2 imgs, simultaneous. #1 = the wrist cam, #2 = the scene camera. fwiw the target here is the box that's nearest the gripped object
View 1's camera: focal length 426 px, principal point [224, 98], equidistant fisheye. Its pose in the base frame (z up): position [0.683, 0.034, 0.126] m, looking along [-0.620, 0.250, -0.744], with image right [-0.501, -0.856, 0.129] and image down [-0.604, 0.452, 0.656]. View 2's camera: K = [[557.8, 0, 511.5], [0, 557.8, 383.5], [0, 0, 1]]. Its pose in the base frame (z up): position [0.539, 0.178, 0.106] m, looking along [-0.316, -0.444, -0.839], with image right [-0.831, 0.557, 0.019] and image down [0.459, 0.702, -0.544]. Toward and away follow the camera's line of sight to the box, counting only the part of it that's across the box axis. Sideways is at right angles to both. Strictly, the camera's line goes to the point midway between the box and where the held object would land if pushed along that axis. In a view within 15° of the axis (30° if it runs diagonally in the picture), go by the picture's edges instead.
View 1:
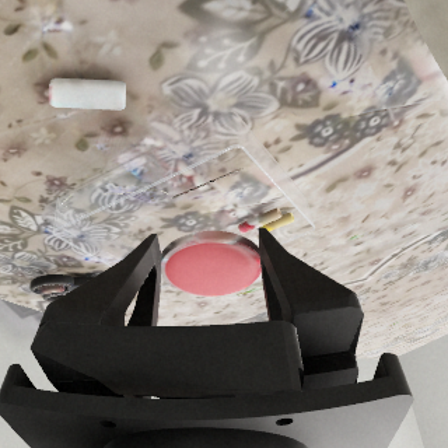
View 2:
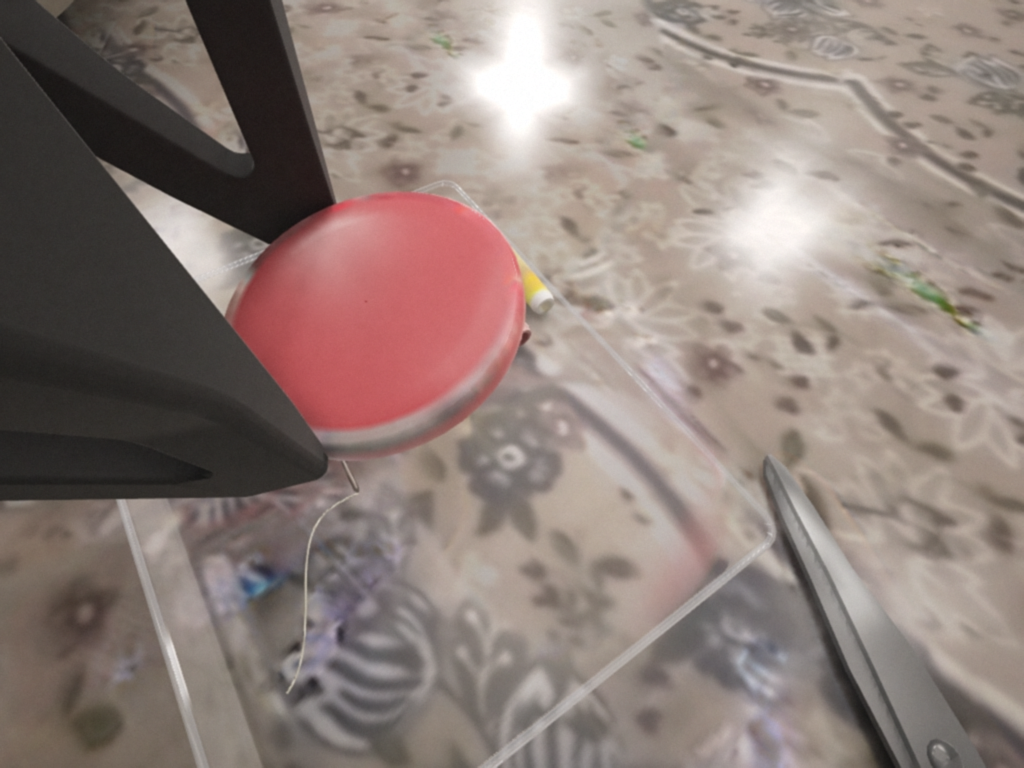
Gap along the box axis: 15.4 mm

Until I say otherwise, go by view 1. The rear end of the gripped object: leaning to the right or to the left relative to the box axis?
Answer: Left

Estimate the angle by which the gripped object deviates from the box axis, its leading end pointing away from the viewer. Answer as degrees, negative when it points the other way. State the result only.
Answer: 9
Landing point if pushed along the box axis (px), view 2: [393, 375]
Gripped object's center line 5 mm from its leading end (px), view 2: [367, 303]
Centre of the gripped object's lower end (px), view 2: [378, 321]

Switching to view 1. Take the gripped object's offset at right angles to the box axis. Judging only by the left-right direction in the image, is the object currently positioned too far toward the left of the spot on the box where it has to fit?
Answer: No

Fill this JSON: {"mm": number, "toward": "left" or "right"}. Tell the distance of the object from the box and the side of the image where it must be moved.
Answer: {"mm": 9.5, "toward": "left"}
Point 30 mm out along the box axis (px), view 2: [351, 306]
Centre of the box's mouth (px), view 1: [188, 235]
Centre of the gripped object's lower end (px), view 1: [211, 261]
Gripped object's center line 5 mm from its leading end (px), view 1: [211, 270]
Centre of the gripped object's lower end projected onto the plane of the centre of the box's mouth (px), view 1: [207, 233]
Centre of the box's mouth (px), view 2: [389, 420]
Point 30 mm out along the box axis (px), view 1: [193, 291]
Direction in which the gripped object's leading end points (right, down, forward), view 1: [-0.05, -0.53, 0.84]

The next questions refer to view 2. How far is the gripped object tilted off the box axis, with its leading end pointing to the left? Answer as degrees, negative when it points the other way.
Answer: -10

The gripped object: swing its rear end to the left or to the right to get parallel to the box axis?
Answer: Right
